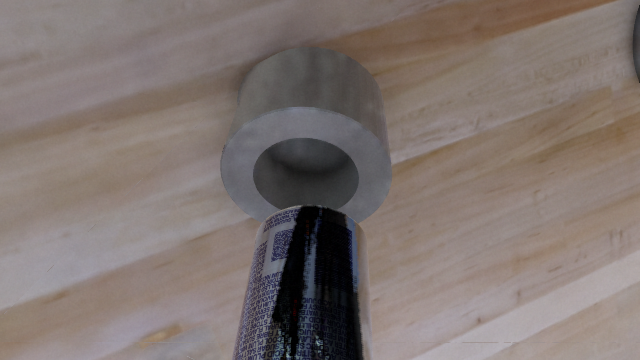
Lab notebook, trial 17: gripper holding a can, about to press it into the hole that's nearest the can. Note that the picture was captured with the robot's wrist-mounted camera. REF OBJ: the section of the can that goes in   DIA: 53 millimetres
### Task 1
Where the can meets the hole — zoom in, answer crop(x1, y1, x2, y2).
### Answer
crop(190, 20, 530, 360)
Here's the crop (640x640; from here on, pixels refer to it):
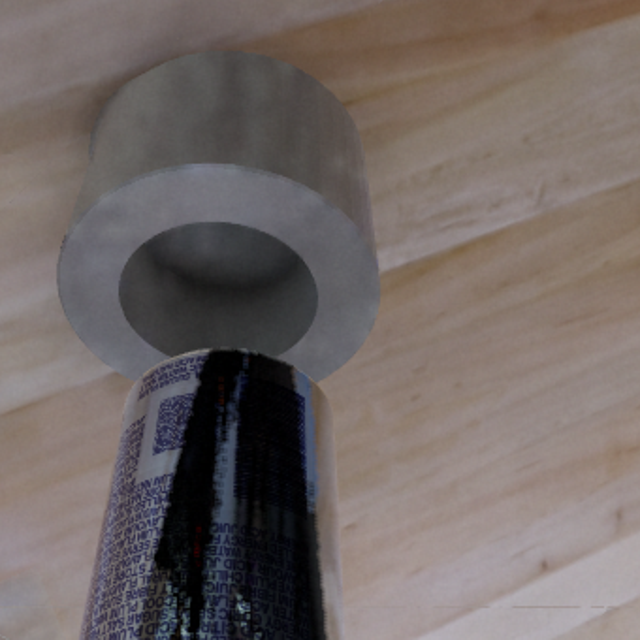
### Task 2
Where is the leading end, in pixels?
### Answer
(229, 406)
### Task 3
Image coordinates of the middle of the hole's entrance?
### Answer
(218, 300)
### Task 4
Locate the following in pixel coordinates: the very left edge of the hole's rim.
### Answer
(118, 292)
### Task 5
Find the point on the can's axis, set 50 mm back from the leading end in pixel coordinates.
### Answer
(216, 588)
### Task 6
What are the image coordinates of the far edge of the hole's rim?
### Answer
(213, 367)
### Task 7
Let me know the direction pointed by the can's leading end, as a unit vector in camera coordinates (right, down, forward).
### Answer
[0.04, -0.67, 0.74]
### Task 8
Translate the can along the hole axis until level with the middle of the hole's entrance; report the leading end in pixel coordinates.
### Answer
(236, 319)
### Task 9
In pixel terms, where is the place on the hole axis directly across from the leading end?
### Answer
(209, 387)
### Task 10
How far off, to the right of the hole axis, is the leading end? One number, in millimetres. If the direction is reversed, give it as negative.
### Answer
6
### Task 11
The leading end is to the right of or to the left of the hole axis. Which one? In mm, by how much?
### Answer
right, 6 mm
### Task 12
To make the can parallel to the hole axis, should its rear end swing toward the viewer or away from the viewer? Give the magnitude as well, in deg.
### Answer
away, 1 degree
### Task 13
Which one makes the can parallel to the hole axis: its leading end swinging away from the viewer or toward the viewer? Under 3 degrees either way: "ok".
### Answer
ok
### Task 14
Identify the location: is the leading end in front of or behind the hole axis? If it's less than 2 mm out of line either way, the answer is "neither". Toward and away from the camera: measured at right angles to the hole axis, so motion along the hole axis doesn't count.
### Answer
behind
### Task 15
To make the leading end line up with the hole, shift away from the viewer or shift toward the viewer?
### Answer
toward
